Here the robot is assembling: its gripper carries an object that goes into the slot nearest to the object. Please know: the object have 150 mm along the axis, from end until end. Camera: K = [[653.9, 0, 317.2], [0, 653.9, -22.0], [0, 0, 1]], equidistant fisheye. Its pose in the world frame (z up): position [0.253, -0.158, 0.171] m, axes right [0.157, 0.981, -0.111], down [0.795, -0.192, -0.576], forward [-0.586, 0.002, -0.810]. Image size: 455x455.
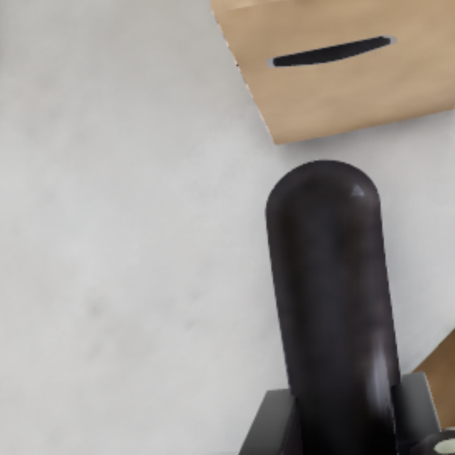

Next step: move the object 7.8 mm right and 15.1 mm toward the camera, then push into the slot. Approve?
Not yet. Tilt the object's back end 4 degrees away from the camera, pivoting on its leading end. Then make that move, and guide it straight in.
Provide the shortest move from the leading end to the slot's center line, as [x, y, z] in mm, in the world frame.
[0.0, 8.3, 14.8]
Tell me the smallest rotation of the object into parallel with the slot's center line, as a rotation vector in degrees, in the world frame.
[0, 4, 1]
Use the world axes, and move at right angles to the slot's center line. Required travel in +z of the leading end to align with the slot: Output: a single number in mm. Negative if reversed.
14.8
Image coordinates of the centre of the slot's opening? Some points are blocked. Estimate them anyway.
(332, 54)
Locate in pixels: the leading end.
(316, 162)
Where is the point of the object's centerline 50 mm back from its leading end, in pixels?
(350, 382)
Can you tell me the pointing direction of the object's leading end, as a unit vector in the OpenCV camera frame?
[-0.13, -0.75, 0.65]
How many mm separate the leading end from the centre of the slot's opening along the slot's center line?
18.7 mm
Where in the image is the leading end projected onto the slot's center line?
(347, 131)
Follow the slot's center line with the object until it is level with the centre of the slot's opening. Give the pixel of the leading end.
(303, 90)
